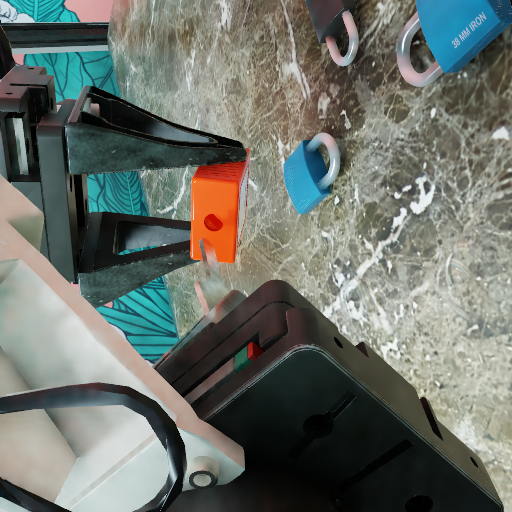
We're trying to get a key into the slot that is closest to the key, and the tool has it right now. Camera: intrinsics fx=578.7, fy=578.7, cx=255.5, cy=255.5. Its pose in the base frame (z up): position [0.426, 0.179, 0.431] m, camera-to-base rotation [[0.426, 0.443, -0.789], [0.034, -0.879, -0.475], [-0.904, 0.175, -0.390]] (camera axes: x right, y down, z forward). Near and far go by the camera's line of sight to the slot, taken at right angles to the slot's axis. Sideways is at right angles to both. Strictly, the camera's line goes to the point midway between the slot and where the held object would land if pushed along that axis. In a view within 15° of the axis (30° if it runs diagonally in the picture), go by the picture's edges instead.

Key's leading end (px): (205, 240)
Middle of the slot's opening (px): (213, 222)
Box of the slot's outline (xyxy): [204, 213, 223, 231]
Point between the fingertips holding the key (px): (235, 307)
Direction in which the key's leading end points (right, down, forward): [-0.19, -0.57, 0.80]
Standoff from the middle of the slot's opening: 11.5 mm
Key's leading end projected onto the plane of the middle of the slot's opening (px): (210, 228)
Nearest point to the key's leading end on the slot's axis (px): (209, 234)
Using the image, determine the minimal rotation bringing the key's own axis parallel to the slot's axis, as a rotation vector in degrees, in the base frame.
[-3, -17, 6]
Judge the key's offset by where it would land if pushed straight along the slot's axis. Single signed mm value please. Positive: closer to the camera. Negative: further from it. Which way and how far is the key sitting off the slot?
-3.4
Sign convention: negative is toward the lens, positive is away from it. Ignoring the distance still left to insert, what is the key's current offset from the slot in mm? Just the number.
3.4
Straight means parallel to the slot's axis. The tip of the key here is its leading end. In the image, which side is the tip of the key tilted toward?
Left
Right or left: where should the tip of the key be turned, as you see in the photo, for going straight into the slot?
right
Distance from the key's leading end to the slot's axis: 3.4 mm
